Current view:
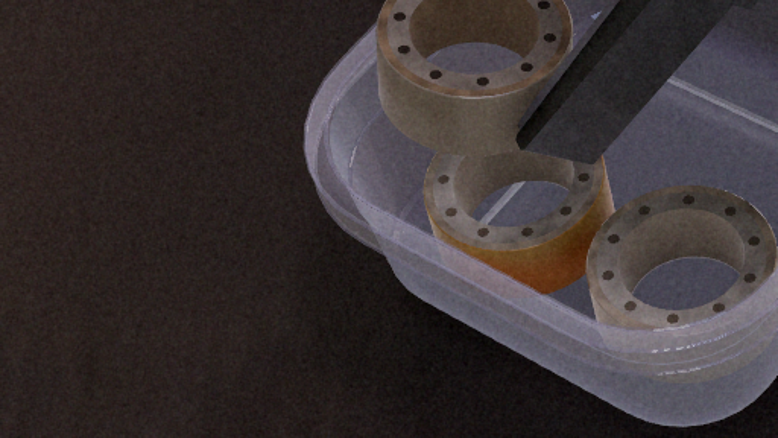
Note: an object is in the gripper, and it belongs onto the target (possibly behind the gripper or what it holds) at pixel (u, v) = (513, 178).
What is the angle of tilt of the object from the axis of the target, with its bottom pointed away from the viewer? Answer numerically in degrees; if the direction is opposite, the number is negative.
-0.8

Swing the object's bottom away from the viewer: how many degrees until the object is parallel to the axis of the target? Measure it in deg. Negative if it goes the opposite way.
0.8

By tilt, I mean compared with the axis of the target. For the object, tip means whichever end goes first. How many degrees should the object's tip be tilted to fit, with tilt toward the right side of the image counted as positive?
10.3°

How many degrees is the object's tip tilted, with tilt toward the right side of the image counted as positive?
-10.3°

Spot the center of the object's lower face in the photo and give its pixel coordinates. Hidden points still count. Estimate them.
(474, 87)

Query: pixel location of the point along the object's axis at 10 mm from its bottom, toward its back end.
(474, 54)

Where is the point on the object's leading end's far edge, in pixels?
(456, 21)

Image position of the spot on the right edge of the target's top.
(603, 154)

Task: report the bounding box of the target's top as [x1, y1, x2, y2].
[422, 109, 604, 251]

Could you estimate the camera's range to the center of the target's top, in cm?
57.0 cm

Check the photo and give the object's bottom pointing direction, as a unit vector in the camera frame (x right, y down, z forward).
[0.03, 0.66, 0.75]

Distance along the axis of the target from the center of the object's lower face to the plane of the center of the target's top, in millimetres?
32.3 mm

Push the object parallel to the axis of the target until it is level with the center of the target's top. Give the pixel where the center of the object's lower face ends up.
(500, 182)
